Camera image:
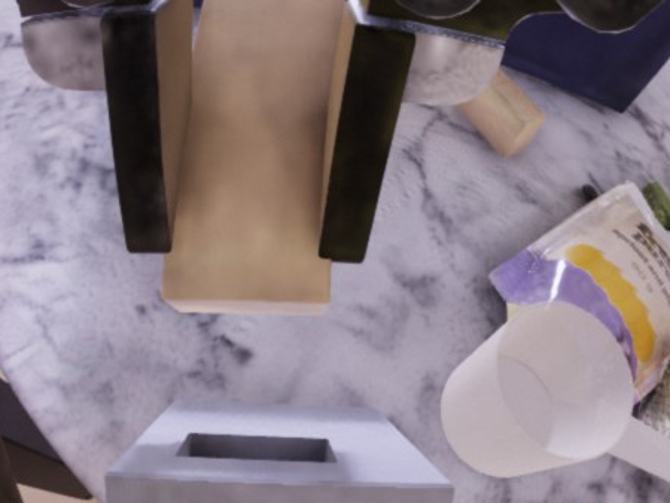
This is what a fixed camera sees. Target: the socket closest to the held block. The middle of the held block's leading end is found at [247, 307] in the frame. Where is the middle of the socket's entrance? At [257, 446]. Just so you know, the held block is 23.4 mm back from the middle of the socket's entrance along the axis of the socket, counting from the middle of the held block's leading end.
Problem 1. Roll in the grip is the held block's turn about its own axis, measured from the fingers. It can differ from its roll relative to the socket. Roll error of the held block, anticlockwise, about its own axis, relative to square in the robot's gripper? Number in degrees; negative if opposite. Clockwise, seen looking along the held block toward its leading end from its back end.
-1
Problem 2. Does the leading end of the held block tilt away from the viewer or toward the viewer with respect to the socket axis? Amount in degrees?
Toward, 9°
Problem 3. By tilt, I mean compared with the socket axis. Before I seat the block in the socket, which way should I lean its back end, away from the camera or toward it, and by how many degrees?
Toward the camera, by 9 degrees.
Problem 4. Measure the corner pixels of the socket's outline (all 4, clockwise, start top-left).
[189, 432], [327, 438], [337, 462], [174, 456]
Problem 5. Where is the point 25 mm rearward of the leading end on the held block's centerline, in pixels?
[257, 164]
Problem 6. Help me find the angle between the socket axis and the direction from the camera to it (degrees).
75°
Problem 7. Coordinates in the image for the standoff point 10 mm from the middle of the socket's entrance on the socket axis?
[259, 388]
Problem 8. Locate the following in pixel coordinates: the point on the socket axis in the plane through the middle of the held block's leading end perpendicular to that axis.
[264, 308]
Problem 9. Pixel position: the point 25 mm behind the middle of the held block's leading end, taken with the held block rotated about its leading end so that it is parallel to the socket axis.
[260, 156]
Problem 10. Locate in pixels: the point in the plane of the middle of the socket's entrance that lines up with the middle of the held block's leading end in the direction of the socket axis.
[241, 449]
